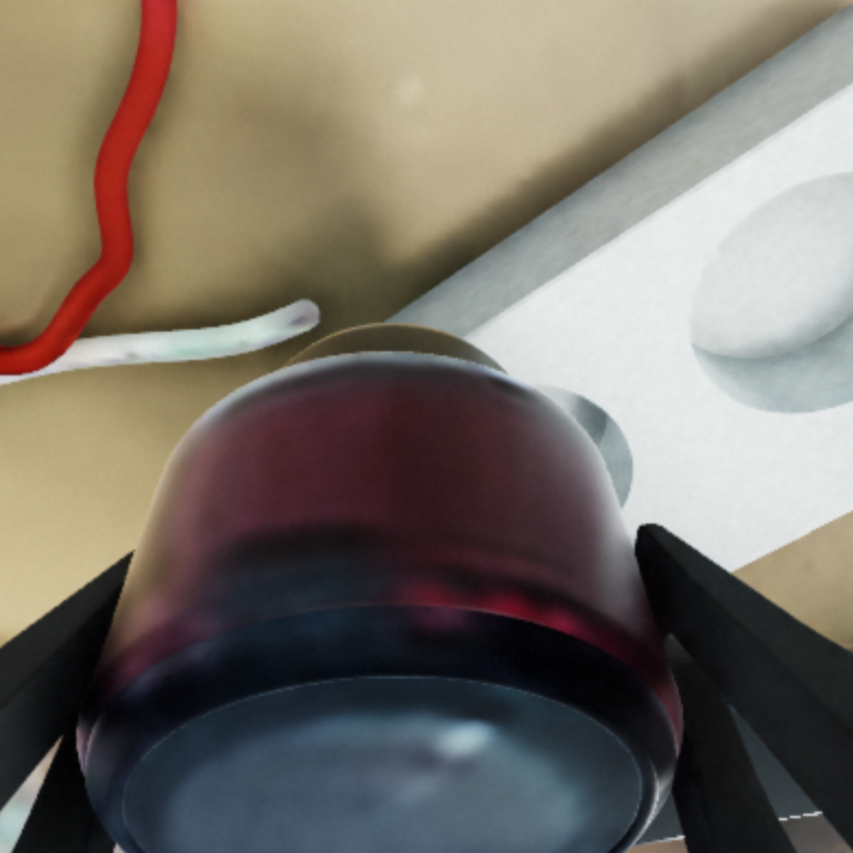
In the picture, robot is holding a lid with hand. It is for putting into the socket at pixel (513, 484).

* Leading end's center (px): (394, 423)
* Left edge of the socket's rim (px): (392, 498)
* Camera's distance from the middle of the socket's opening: 17.6 cm
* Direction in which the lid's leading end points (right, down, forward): [-0.04, -0.54, 0.84]
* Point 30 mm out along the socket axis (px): (535, 590)
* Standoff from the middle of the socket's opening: 19.5 mm
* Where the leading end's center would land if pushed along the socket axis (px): (394, 365)
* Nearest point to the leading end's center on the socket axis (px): (527, 549)
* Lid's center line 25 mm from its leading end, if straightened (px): (395, 523)

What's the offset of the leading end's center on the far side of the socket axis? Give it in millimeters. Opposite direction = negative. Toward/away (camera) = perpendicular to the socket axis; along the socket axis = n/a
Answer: -35.4

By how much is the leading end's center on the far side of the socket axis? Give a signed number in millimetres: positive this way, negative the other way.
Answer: -35.4

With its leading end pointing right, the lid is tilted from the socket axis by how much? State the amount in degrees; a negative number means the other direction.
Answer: 1

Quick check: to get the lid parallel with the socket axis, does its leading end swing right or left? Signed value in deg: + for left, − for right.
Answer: 1

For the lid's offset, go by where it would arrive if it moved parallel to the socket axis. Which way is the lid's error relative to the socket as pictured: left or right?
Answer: Left

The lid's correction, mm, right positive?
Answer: 22.3 mm
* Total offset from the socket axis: 41.8 mm
